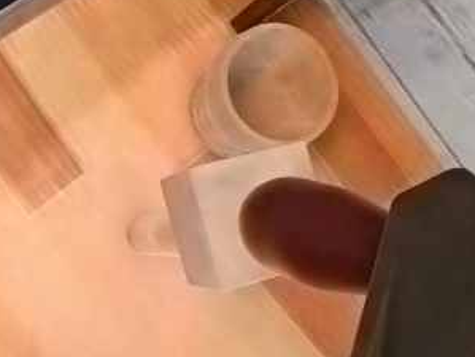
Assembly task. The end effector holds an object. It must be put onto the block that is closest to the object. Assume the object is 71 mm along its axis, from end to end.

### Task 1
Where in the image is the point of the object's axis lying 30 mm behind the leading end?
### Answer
(356, 247)
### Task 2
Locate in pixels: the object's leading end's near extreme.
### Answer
(235, 224)
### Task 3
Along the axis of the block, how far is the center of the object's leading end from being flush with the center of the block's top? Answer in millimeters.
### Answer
15.4 mm
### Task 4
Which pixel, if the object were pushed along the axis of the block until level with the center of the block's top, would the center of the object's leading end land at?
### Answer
(247, 222)
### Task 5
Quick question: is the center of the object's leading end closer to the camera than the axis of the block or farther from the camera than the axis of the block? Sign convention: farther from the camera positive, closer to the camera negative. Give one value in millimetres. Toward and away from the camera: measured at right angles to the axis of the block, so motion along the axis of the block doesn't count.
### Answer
-4.4
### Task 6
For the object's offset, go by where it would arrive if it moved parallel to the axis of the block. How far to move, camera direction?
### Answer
4.4 mm away from the camera.
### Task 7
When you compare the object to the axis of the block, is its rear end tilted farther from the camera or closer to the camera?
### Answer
Farther
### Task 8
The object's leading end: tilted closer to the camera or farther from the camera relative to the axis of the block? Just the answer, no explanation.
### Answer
Closer
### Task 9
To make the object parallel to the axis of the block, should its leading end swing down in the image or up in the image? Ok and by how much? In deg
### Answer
Down, 12°
